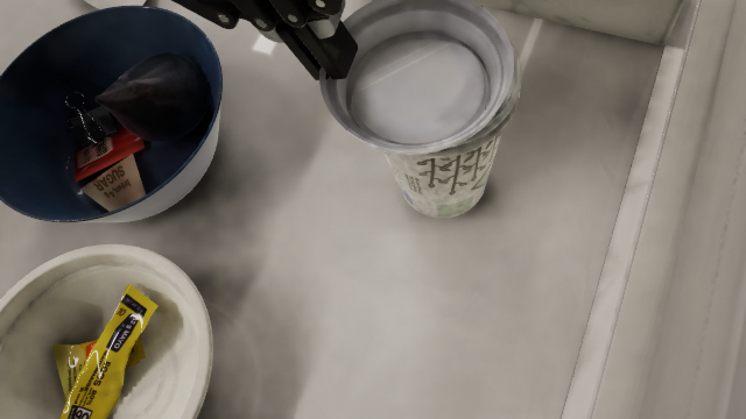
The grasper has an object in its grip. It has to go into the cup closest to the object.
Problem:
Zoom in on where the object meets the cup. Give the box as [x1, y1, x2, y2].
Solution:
[260, 0, 590, 330]
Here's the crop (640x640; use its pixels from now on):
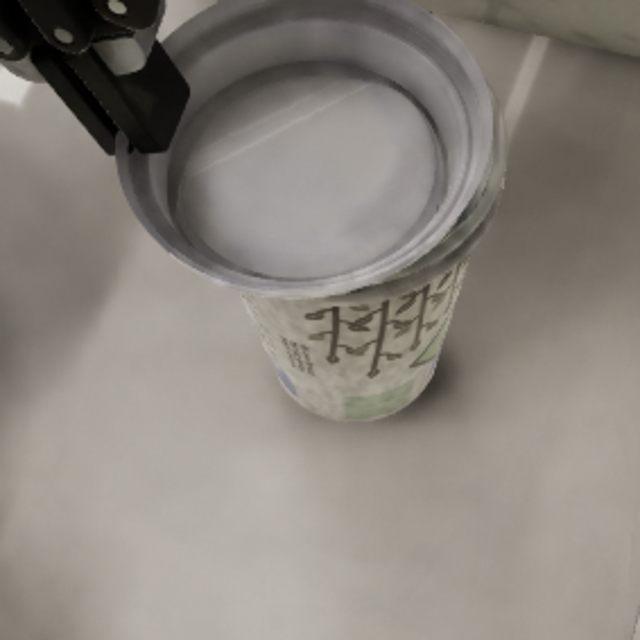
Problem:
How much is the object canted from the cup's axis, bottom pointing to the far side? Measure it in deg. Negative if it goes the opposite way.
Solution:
1
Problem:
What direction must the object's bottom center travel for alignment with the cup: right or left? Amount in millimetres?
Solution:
9.7 mm right
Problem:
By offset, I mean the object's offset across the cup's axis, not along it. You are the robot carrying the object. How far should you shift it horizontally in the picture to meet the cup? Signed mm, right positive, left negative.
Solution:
+9.7 mm
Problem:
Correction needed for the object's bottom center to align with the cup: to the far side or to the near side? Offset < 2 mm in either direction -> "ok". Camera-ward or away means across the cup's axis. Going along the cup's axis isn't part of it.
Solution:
Far side
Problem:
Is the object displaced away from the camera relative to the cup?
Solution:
No
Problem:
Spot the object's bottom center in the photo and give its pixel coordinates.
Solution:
(305, 174)
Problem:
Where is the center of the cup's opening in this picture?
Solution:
(339, 142)
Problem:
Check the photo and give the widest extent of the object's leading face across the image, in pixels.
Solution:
286
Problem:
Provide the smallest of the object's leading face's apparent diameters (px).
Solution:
236
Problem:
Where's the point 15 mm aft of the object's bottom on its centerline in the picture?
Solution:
(301, 139)
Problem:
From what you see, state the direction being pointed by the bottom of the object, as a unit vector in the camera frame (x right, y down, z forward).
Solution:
[0.13, 0.40, 0.91]
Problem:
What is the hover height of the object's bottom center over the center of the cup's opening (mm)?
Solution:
11.5
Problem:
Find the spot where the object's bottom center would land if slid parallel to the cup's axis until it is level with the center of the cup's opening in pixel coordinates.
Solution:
(308, 199)
